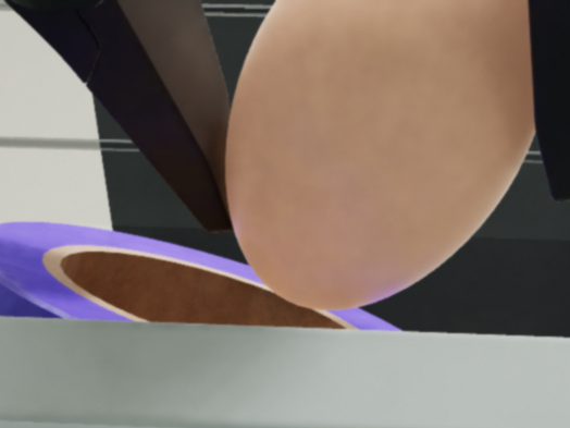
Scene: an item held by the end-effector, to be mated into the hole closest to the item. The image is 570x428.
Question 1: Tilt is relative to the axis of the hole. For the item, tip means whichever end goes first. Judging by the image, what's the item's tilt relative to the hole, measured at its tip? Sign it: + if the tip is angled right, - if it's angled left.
-10°
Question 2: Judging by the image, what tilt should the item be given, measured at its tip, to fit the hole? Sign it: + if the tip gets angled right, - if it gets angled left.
10°
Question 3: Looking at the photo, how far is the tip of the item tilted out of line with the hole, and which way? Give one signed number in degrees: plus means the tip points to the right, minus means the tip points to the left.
-10°
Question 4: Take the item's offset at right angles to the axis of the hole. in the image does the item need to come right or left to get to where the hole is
left
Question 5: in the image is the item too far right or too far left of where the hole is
too far right
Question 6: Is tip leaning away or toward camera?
toward
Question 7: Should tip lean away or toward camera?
away
